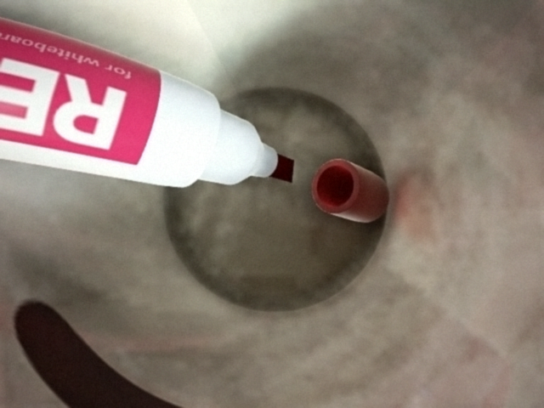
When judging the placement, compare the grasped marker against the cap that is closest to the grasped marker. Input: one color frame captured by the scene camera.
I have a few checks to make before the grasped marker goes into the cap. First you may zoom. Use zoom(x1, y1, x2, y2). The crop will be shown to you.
zoom(140, 30, 400, 290)
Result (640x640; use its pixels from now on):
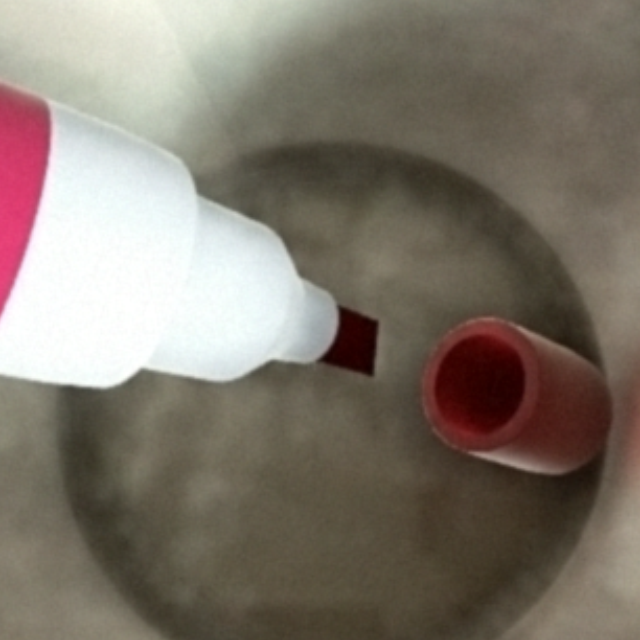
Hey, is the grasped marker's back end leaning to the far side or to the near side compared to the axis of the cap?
far side
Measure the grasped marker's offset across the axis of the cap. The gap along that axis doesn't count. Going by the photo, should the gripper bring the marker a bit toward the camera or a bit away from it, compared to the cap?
A bit away from the camera, 2.9 mm.
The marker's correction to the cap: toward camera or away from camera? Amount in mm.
Away from camera, 2.9 mm.
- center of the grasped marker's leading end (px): (366, 351)
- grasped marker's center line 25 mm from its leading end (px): (116, 274)
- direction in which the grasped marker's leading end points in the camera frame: [0.67, 0.12, 0.73]
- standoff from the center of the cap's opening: 25.5 mm
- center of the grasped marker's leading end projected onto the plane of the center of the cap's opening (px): (496, 396)
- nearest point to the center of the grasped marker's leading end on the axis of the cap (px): (345, 337)
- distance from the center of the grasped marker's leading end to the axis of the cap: 2.9 mm
